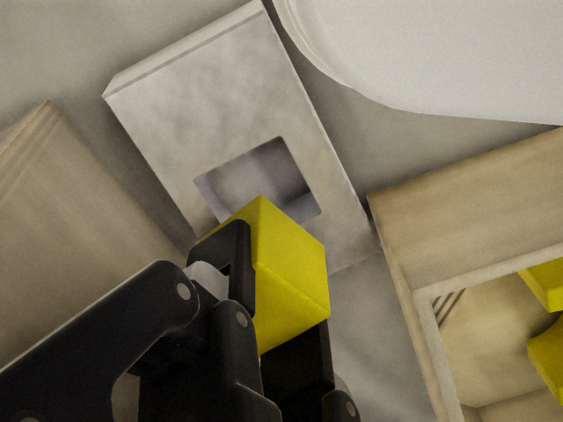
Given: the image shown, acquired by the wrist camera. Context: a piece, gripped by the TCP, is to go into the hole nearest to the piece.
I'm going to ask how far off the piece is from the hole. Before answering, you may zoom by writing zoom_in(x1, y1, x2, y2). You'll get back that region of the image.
zoom_in(150, 90, 420, 360)
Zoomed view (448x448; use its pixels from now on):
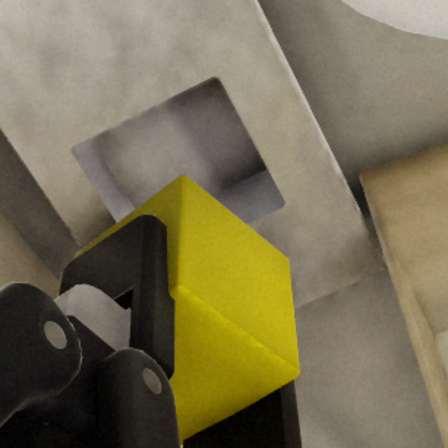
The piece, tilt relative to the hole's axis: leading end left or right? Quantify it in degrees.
5° right
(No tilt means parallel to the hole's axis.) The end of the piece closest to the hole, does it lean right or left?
It leans right.
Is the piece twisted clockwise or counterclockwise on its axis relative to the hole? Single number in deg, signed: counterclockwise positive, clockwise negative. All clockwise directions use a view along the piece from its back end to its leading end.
17
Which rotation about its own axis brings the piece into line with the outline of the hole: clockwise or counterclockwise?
Clockwise
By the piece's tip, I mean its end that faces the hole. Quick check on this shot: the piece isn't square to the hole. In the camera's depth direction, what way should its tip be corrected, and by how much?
Away from the camera, 11°
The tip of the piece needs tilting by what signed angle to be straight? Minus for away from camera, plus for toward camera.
-11°
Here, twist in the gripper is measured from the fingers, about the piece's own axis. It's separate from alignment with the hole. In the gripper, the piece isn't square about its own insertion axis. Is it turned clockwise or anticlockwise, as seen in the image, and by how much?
anticlockwise, 5°
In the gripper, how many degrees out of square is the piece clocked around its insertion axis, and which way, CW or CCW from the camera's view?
5° CCW
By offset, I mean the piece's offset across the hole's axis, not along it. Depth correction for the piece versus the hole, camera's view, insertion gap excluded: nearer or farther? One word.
nearer
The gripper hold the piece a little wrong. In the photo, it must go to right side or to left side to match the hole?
Right side
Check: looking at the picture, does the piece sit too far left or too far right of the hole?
Too far left
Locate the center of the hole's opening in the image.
(180, 177)
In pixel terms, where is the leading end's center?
(181, 256)
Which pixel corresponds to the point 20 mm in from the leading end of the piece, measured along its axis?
(180, 331)
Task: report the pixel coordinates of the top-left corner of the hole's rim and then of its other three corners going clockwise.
(68, 148), (217, 74), (287, 205), (147, 270)
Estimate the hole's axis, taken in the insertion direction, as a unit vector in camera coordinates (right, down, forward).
[-0.08, -0.48, 0.88]
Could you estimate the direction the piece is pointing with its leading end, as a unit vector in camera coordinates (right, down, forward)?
[-0.01, -0.64, 0.77]
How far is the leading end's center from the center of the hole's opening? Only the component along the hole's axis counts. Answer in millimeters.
7 mm
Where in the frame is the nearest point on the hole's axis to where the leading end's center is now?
(182, 195)
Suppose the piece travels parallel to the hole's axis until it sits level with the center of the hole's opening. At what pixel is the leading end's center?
(180, 236)
